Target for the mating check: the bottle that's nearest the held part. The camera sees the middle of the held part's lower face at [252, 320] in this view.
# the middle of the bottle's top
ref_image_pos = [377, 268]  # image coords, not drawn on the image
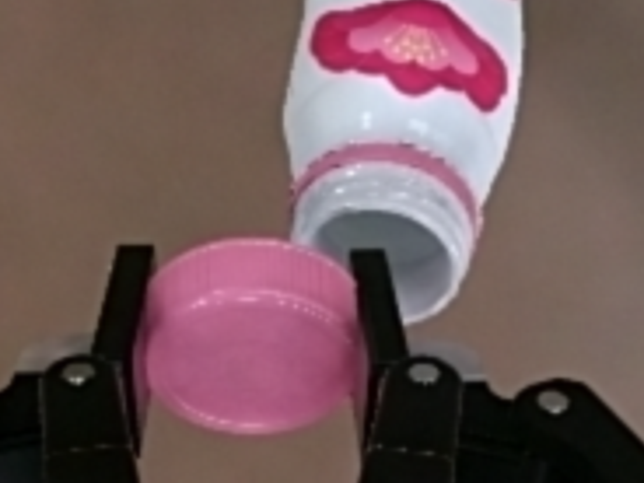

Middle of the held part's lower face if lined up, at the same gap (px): [362, 366]
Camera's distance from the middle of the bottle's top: 20.2 cm
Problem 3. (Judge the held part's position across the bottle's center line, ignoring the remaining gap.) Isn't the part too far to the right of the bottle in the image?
No
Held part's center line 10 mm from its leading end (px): [252, 362]
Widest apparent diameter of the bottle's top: 170 px
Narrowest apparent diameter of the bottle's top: 124 px
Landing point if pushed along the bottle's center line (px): [277, 225]
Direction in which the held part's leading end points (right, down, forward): [0.06, -0.70, 0.71]
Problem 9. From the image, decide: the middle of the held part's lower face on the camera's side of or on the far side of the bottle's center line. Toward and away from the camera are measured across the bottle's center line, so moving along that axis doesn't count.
Camera's side
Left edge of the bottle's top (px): [293, 251]
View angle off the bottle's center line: 44 degrees
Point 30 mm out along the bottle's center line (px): [360, 381]
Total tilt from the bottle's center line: 11 degrees
